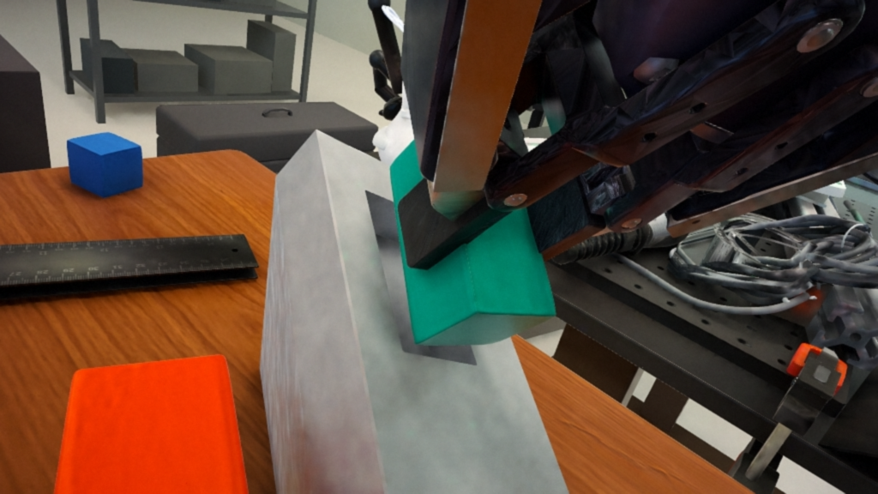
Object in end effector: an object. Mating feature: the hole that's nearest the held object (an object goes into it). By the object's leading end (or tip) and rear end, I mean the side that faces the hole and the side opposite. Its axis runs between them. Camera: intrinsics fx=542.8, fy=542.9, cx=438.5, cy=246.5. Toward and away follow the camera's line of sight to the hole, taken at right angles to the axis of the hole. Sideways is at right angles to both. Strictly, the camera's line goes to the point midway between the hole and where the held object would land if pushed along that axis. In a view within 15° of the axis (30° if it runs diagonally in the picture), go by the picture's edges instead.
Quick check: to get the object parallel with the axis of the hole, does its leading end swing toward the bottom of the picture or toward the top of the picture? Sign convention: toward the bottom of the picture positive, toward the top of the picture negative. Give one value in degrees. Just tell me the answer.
2
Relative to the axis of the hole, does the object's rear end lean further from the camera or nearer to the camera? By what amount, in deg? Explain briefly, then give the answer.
If it were straight, the object would be seen about 61° from end-on
It's seen about 43° from end-on
Its rear end leans 61 - 43 = 18° nearer to the camera, so its leading end points further from the camera
Final answer: nearer, 18°
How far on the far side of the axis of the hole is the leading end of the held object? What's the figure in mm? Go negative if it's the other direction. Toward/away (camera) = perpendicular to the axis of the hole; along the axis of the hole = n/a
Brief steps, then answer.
Leading end at (438, 253), hole at (418, 273)
Gap along the axis ≈ 12.2 mm
Pushed straight in, it lands at (412, 274)
Its miss has a component of 4.7 px nearer to the camera
Scale that way ≈ 1.61 px/mm
Offset = 4.7 / 1.61 = 2.9 mm
Final answer: -2.9
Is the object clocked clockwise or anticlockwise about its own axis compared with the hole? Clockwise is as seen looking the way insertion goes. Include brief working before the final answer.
Across its leading end, its midline runs from (423, 172) to (454, 345)
Matched to the hole, that would run from (428, 174) to (449, 345)
So it's rolled about 4° anticlockwise
Final answer: anticlockwise
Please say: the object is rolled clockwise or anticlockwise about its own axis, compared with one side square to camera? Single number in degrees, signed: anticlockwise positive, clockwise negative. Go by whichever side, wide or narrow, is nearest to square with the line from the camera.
-34
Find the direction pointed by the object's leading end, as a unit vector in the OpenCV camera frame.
[-0.55, 0.41, 0.72]
